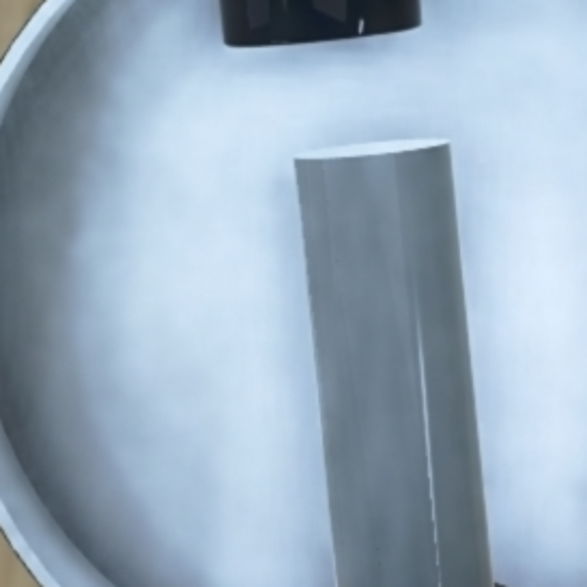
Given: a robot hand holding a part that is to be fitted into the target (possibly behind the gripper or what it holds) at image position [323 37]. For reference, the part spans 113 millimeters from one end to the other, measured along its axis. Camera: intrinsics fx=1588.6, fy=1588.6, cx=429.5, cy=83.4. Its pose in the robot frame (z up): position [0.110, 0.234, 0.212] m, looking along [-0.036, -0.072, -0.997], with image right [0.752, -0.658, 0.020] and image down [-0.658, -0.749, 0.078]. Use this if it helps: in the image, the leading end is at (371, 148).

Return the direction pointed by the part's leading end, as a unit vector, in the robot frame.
[0.58, 0.81, -0.04]

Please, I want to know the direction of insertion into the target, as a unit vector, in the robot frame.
[0.58, 0.81, 0.00]

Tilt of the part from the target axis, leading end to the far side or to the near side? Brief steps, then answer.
Leading end at (371, 148)
20 mm back along its center line: (406, 497)
If it were straight, that would be at (405, 493)
The difference has a component of 4.4 px to the near side
At about 5.8 px/mm, that's 4.4 / 5.8 = 0.8 mm
Its tail end leans asin(0.8 / 20) = 2° that way, so its leading end points to the far side
=> Far side

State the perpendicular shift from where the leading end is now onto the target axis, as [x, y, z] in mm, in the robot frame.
[-2.1, 1.4, -9.0]
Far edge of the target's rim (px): (324, 34)
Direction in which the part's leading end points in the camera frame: [-0.10, -0.99, -0.04]

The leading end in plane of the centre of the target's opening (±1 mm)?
No
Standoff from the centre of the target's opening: 6.1 mm
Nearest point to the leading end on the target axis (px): (333, 135)
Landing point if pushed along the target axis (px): (361, 40)
